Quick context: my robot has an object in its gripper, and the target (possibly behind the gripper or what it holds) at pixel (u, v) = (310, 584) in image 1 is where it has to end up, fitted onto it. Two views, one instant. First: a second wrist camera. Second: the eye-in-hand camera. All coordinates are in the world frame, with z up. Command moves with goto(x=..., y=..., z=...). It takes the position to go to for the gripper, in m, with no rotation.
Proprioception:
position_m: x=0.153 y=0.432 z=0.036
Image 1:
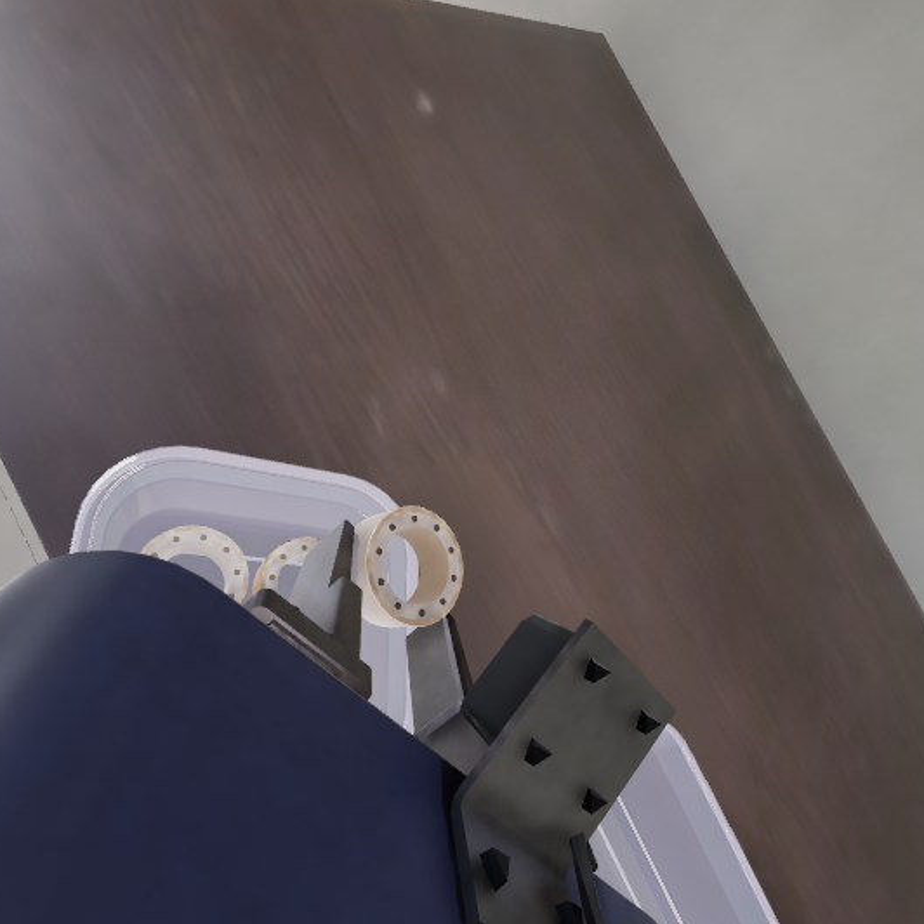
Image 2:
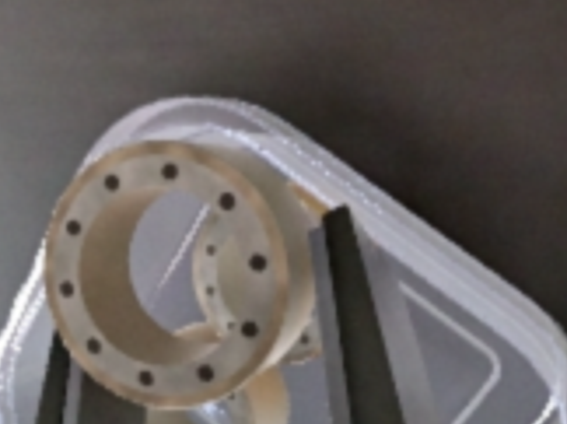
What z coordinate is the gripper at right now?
0.036 m
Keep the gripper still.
goto(x=0.153, y=0.432, z=0.036)
